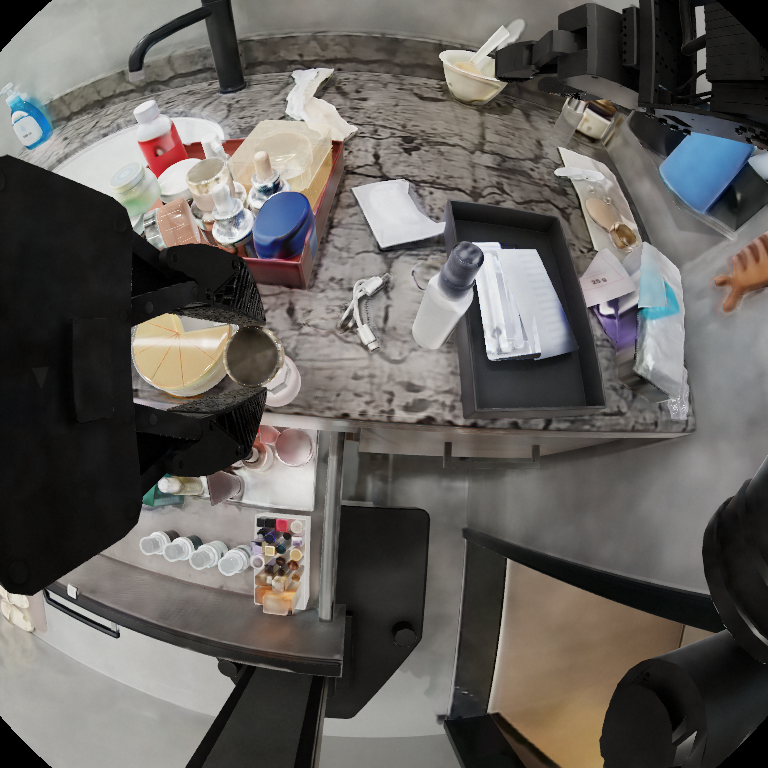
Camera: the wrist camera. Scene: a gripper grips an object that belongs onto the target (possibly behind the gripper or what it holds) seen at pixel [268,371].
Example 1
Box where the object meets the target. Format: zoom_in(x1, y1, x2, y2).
zoom_in(220, 310, 320, 410)
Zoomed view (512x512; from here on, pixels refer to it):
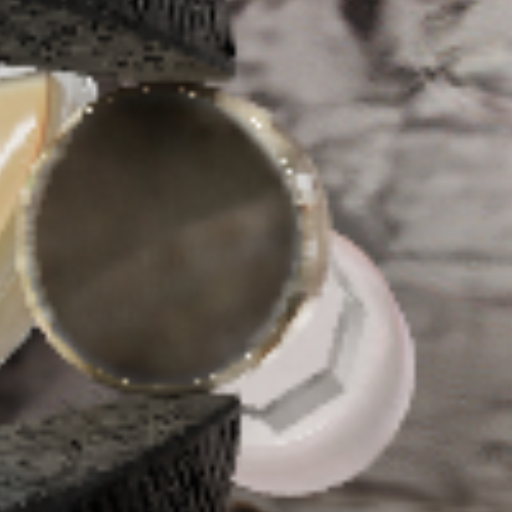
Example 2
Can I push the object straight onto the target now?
Not yet. Tilt the object's top 2° left and 21° up in the image, pivoting on its leading end. Then slide it straight on.
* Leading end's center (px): (186, 237)
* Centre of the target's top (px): (248, 312)
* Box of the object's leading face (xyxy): [46, 87, 331, 387]
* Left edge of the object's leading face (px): (45, 236)
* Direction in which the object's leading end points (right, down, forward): [-0.12, -0.09, 0.99]
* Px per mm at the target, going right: 7.5
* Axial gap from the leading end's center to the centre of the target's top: 30 mm
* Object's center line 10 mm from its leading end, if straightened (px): (162, 205)
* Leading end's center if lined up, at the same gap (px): (188, 229)
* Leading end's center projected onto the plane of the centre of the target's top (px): (247, 320)
